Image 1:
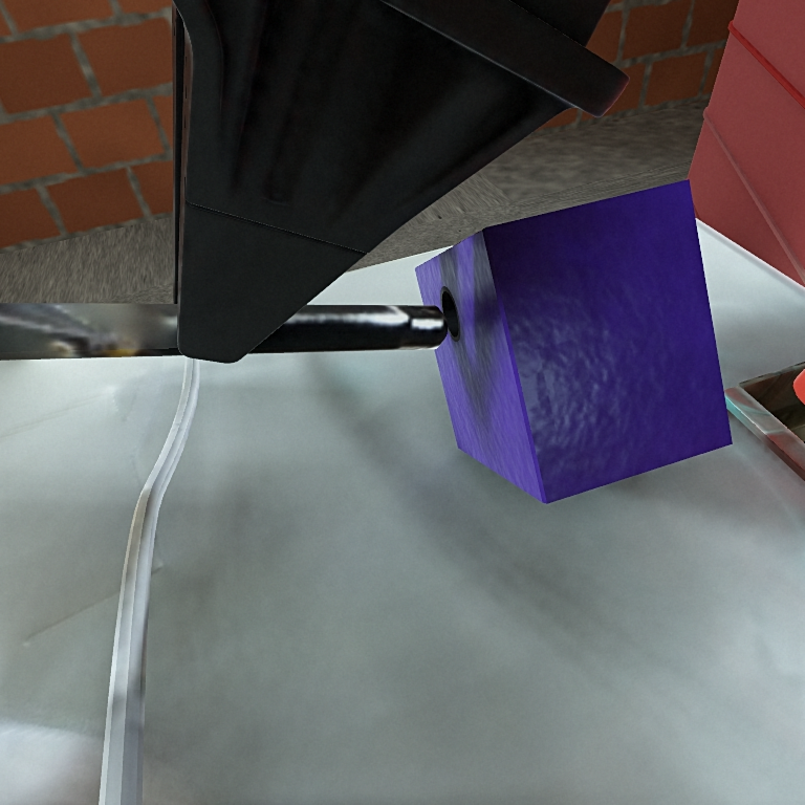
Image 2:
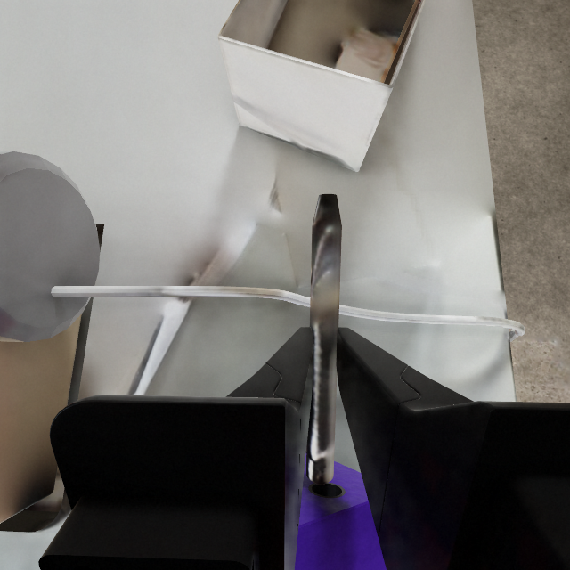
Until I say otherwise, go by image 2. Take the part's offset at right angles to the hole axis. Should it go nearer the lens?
Yes

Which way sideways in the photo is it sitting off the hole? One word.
left

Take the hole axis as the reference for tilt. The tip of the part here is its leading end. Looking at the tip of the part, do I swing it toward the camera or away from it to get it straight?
Toward
